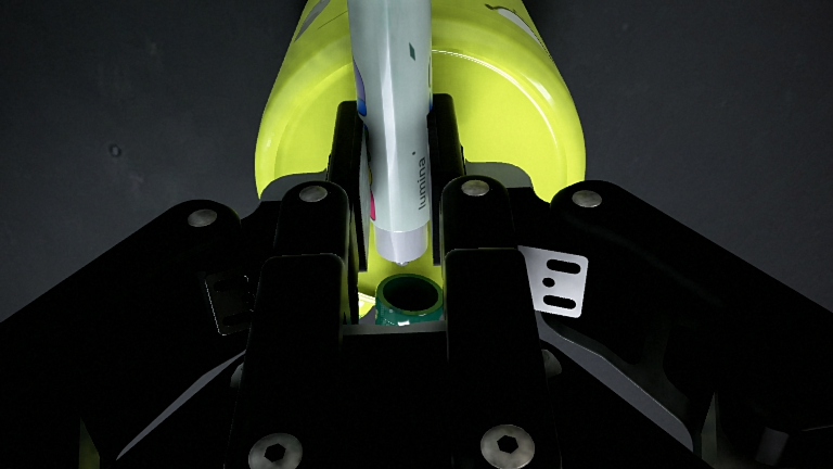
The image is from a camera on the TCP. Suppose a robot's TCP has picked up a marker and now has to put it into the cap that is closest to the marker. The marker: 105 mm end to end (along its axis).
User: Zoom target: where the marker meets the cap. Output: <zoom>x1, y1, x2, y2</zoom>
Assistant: <zoom>300, 20, 610, 330</zoom>
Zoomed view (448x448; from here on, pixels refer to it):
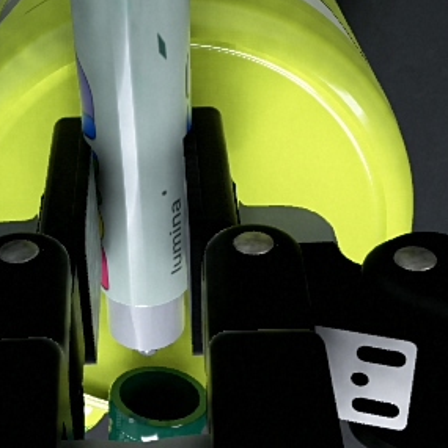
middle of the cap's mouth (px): (159, 395)
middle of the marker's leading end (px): (147, 352)
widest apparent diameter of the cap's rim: 81 px
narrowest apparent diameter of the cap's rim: 49 px
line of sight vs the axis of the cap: 53 degrees
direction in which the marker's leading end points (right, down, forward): [0.02, 0.72, 0.69]
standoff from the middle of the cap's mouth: 7 mm
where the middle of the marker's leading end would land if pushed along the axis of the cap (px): (143, 384)
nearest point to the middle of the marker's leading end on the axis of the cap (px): (164, 363)
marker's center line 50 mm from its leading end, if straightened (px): (179, 91)
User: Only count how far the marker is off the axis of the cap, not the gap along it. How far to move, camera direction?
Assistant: 3 mm toward the camera.
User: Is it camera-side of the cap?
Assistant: No.
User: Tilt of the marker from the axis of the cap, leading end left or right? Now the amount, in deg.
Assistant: right, 7 degrees
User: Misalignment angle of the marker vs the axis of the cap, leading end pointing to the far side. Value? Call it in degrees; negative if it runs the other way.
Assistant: 12
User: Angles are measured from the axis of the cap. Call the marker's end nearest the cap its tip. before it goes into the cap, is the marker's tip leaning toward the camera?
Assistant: no
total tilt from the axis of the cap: 14 degrees
